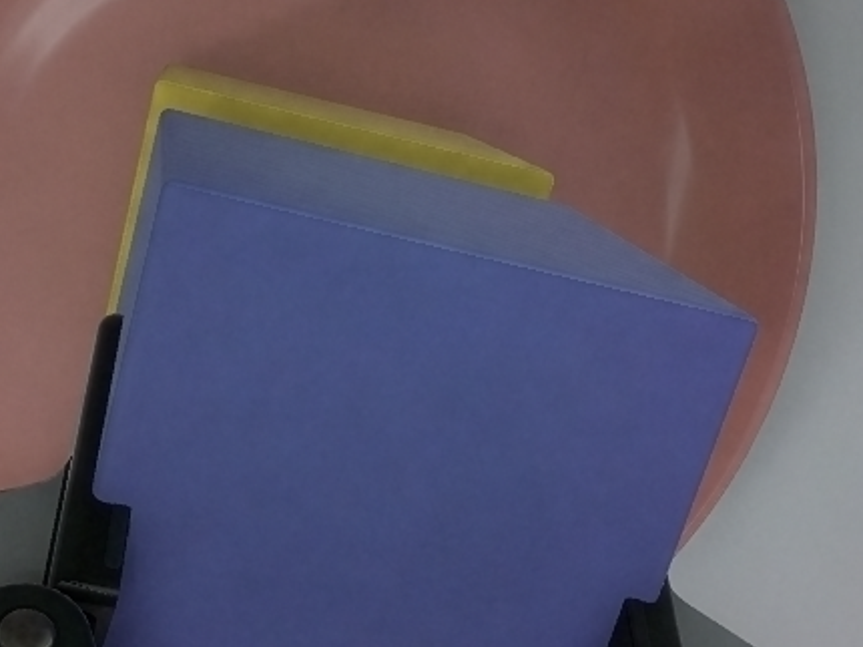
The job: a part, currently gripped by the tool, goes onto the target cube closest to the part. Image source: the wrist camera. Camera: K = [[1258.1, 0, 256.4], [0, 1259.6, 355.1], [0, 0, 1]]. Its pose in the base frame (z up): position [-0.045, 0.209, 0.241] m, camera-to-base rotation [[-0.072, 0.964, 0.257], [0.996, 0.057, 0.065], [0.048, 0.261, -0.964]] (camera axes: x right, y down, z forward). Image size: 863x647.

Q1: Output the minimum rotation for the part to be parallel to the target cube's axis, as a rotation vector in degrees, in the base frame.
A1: [2, -2, 0]

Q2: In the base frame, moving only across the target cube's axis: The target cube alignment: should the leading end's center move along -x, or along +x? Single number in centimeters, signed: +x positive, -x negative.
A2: -0.28

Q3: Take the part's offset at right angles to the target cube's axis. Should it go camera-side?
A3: Yes.

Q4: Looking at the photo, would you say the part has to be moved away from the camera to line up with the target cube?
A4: No

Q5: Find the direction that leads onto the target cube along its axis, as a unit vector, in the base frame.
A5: [0.00, 0.00, -1.00]

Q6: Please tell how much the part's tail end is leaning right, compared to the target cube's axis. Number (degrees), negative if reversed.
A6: 1

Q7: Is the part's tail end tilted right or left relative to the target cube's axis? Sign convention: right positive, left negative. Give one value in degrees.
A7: 1

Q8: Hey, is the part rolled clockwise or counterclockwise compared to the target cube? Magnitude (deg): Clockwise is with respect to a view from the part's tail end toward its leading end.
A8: Clockwise, 1°

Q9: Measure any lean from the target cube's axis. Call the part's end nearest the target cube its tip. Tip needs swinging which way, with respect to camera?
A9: Away from the camera.

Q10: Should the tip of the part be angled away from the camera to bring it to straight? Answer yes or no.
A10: yes

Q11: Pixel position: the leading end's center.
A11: (316, 354)

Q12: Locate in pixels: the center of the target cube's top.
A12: (309, 327)

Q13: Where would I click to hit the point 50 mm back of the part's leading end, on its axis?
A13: (373, 495)

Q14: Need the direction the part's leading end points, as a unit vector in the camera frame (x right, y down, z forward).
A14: [-0.07, -0.30, 0.95]

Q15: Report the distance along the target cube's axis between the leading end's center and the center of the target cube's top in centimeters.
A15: Unclear from nearly end-on: probably 0.10 to 2.10 cm. A look from the side would settle it.

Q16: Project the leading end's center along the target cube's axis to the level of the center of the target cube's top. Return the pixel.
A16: (313, 346)
